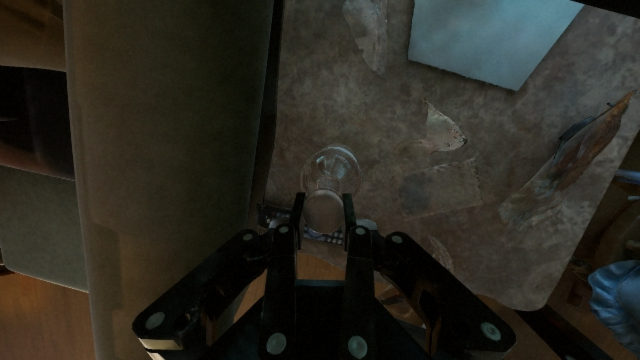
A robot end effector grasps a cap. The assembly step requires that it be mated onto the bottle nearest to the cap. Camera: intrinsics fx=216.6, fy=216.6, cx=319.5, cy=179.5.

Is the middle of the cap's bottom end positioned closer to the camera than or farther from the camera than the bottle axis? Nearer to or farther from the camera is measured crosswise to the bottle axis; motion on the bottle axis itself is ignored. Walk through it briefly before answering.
Leading end at (324, 207), bottle at (328, 190)
Gap along the axis ≈ 31.1 mm
Pushed straight on, it lands at (327, 195)
Its miss has a component of 4.9 px farther from the camera
Scale that way ≈ 1.11 px/mm
Offset = 4.9 / 1.11 = 4.4 mm
=> Farther

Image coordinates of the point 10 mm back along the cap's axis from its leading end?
(322, 212)

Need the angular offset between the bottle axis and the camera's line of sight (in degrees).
16

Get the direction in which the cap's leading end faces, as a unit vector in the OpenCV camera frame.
[0.10, -0.20, 0.97]

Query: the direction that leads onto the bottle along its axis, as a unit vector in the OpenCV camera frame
[0.10, -0.22, 0.97]

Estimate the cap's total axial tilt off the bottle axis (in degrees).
1
